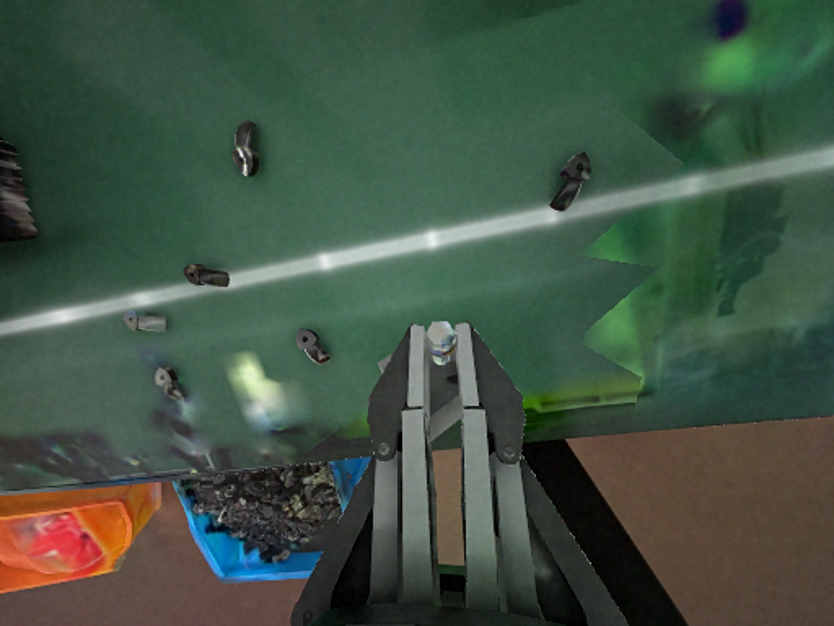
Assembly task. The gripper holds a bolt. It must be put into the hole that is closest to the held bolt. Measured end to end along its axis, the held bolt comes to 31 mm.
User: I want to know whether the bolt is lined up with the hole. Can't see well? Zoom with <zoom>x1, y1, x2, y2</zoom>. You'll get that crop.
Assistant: <zoom>350, 250, 520, 420</zoom>
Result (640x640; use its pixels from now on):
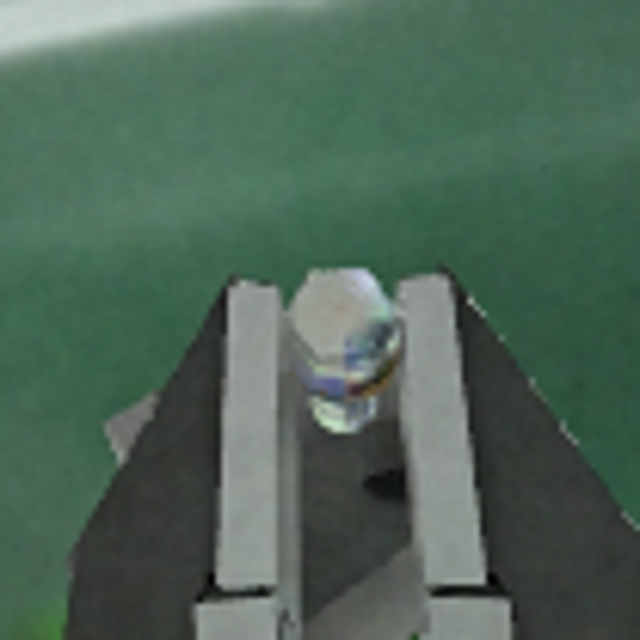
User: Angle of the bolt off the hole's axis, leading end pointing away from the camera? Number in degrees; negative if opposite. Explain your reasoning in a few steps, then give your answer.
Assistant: If it were straight, the bolt would be seen about 32° from end-on
It's seen about 21° from end-on
Its back end leans 32 - 21 = 11° nearer to the camera, so its leading end points further from the camera
=> 11
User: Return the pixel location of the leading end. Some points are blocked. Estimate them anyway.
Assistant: [344, 403]
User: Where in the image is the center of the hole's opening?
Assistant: [397, 458]
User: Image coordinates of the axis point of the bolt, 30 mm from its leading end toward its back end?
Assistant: [339, 313]
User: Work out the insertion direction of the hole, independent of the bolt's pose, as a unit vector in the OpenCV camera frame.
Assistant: [0.10, 0.66, 0.74]
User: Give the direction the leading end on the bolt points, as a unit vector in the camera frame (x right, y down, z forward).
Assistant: [0.10, 0.52, 0.85]
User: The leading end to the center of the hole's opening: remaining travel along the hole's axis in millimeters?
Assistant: 17.6 mm
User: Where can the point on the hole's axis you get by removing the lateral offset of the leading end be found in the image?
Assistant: [399, 400]
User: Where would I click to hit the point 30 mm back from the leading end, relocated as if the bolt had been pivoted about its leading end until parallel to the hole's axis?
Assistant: [338, 276]
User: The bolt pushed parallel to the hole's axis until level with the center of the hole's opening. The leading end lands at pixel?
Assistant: [347, 460]
